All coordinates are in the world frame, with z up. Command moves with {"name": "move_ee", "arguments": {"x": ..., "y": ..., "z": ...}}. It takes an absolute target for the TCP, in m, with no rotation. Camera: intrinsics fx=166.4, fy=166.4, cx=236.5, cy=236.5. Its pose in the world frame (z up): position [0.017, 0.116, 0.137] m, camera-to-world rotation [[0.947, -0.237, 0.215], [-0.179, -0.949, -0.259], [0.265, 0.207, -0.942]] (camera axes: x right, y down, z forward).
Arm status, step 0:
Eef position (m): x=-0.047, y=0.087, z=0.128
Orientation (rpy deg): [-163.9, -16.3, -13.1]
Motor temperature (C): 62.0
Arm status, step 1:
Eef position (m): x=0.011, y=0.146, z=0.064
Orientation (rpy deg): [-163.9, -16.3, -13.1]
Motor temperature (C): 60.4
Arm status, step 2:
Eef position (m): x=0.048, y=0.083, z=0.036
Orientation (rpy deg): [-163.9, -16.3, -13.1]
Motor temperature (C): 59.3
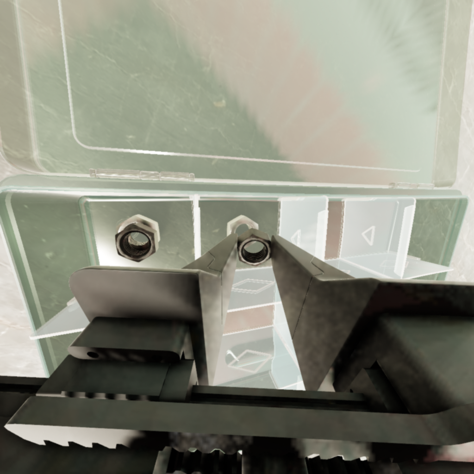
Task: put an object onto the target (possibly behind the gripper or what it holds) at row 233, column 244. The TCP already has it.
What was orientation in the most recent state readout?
[-163.9, -16.3, -13.1]
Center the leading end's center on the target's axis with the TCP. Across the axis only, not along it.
{"name": "move_ee", "arguments": {"x": 0.048, "y": 0.087, "z": 0.036}}
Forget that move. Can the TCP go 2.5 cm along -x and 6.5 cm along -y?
{"name": "move_ee", "arguments": {"x": 0.023, "y": 0.018, "z": 0.036}}
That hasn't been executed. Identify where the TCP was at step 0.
x=-0.047, y=0.087, z=0.128
